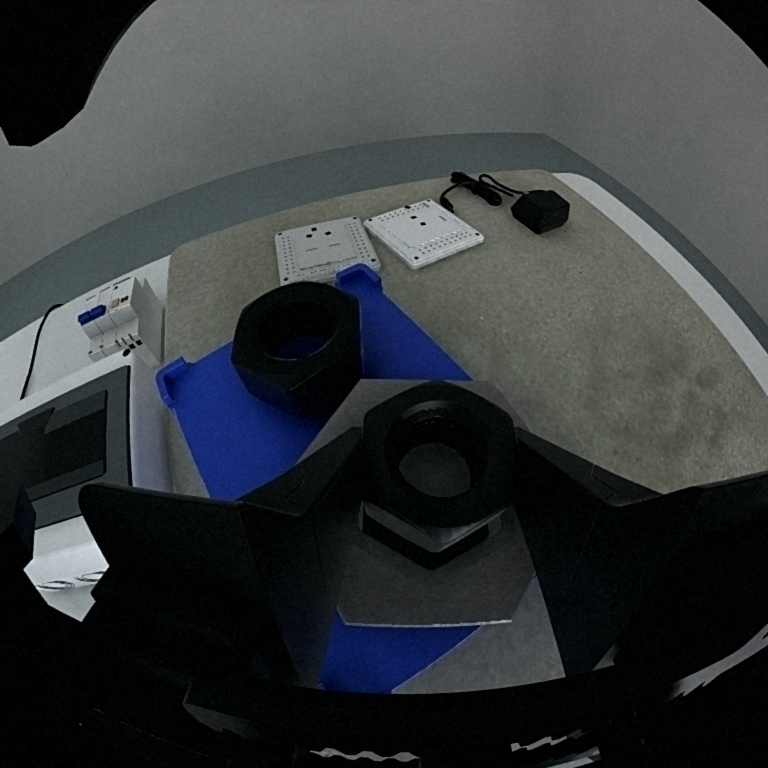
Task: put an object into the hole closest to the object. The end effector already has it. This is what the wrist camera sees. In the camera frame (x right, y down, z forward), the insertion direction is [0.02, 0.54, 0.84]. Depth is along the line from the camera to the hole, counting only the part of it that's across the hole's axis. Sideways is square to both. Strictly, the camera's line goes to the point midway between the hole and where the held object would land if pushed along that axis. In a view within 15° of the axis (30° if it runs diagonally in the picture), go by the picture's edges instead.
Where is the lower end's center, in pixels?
(432, 481)

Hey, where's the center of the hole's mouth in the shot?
(430, 491)

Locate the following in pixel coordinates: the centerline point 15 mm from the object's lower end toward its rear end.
(437, 465)

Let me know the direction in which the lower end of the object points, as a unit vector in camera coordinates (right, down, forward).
[0.02, 0.53, 0.85]

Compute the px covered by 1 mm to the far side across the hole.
3.0

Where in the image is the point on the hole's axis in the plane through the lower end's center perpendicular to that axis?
(430, 491)

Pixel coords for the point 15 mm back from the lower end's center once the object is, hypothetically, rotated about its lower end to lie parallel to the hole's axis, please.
(437, 465)

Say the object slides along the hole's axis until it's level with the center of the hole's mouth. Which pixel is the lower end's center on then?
(432, 481)

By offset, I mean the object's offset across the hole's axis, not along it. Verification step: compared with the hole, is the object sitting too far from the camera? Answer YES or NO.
YES

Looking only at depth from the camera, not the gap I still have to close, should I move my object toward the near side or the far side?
Toward the near side.

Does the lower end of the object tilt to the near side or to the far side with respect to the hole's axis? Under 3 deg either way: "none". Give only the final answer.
none
